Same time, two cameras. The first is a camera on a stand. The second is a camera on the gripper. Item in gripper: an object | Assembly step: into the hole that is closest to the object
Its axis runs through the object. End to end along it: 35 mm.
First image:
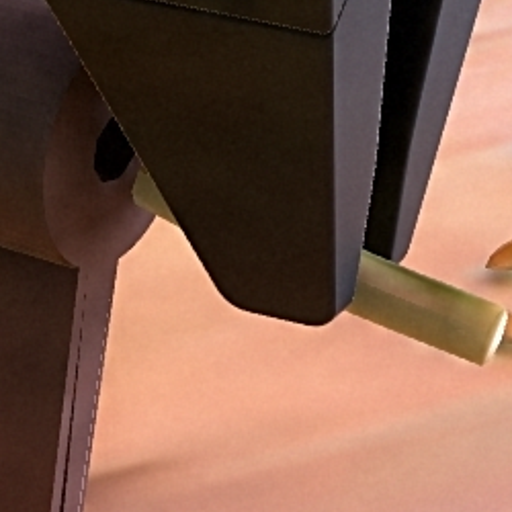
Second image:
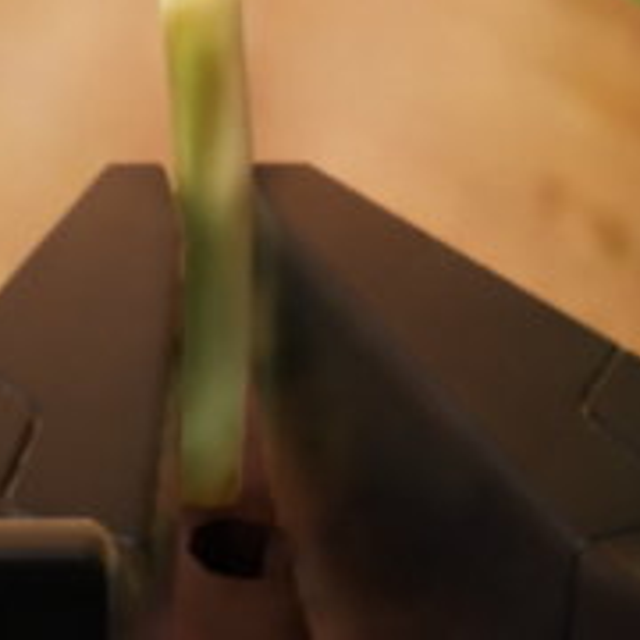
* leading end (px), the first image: (147, 176)
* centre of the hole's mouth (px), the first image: (116, 146)
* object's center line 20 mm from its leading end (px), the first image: (346, 268)
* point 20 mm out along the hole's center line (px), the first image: (311, 201)
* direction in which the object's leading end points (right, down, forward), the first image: [-0.83, -0.40, 0.38]
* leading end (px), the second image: (202, 492)
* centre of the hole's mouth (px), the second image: (238, 547)
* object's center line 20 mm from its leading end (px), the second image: (202, 203)
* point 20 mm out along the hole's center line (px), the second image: (268, 278)
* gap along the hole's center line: 1.7 mm
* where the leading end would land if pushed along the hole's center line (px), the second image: (199, 513)
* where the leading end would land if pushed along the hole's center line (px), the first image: (131, 171)

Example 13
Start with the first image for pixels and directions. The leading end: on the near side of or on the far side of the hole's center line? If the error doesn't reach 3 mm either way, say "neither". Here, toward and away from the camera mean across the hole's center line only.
far side

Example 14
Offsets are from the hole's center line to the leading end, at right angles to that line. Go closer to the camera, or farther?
Closer.

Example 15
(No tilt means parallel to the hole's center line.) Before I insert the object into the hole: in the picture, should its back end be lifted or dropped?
Lifted

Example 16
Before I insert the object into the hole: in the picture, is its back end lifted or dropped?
Dropped

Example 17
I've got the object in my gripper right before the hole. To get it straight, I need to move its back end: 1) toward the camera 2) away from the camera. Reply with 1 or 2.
1

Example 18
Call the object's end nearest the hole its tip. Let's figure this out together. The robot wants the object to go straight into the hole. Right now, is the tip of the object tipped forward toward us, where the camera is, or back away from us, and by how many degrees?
Forward toward us, 9 degrees.

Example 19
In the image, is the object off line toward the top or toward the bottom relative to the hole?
Toward the bottom

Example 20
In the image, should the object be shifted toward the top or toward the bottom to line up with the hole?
Toward the top
